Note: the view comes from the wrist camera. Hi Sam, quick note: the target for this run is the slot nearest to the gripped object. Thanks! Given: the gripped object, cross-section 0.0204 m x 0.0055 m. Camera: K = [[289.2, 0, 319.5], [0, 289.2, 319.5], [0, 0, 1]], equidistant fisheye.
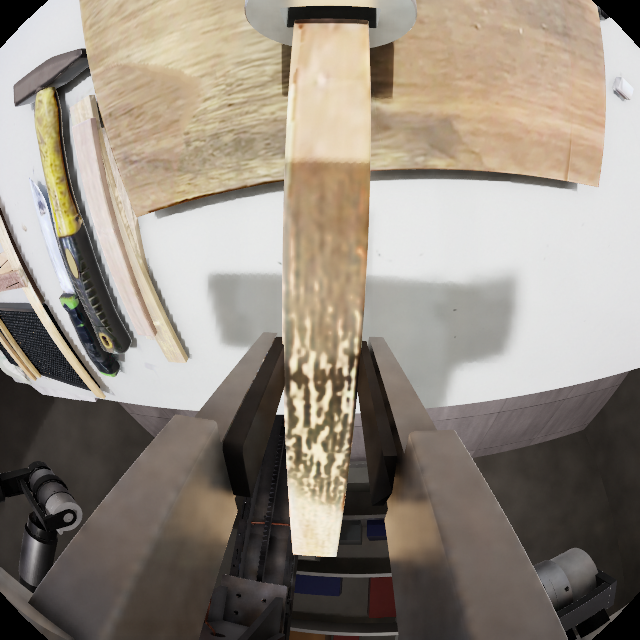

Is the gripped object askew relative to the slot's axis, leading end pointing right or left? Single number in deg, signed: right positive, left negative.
0
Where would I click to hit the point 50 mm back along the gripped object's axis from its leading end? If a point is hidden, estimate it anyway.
(327, 175)
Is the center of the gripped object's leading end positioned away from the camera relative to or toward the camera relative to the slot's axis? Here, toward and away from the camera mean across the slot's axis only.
away
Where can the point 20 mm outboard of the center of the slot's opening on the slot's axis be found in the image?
(329, 71)
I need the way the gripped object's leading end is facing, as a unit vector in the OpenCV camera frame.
[0.03, -0.96, -0.28]
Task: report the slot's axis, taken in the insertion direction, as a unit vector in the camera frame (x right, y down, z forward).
[0.03, -0.91, -0.40]
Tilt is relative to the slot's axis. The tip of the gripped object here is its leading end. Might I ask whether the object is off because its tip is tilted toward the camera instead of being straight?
No
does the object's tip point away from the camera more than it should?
yes
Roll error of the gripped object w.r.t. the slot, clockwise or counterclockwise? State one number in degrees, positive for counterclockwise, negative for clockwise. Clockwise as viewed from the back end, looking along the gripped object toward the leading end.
-1
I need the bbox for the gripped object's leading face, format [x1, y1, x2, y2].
[294, 19, 368, 30]
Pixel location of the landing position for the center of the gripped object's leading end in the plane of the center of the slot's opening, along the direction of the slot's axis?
(331, 22)
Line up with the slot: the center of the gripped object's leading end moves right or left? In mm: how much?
left, 0.3 mm
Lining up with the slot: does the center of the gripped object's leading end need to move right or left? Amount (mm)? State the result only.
left, 0.3 mm
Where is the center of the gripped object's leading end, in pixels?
(331, 23)
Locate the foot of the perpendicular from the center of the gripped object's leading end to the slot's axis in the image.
(330, 17)
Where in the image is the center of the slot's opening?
(330, 16)
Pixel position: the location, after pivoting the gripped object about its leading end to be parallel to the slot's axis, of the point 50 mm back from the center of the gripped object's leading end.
(326, 179)
